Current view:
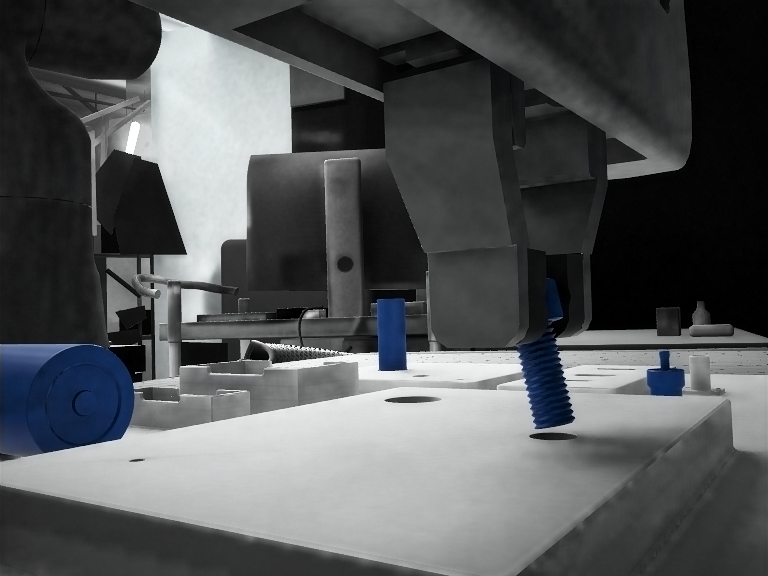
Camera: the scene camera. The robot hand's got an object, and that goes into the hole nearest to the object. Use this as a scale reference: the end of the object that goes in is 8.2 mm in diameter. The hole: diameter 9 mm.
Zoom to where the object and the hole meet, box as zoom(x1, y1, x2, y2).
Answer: zoom(480, 320, 620, 460)
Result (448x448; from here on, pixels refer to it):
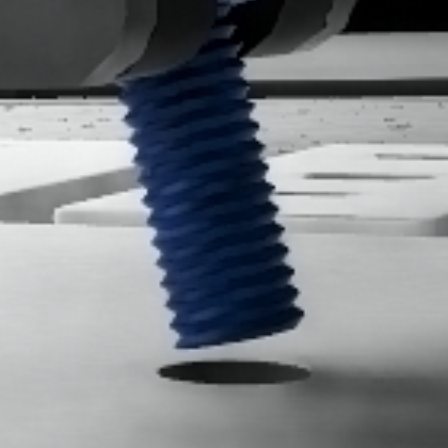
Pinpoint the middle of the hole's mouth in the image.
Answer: x=233, y=371
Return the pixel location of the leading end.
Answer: x=240, y=336
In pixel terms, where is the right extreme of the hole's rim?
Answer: x=310, y=371
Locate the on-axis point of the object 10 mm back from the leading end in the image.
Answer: x=203, y=176
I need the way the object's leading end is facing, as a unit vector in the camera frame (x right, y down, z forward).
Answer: [0.19, 0.97, -0.15]
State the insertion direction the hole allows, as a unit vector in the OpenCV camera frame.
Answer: [0.03, 1.00, -0.04]
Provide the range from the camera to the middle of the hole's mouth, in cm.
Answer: 14.5 cm
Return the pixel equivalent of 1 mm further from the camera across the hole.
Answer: 2.8
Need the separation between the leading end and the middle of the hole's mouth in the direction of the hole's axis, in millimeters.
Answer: 2 mm
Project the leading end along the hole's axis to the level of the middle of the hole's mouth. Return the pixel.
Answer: x=241, y=371
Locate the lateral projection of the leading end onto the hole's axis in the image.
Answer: x=232, y=336
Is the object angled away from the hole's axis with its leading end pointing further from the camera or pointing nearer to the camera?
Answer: Nearer
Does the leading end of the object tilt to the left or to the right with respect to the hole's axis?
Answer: Right
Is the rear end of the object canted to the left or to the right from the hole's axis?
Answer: Left
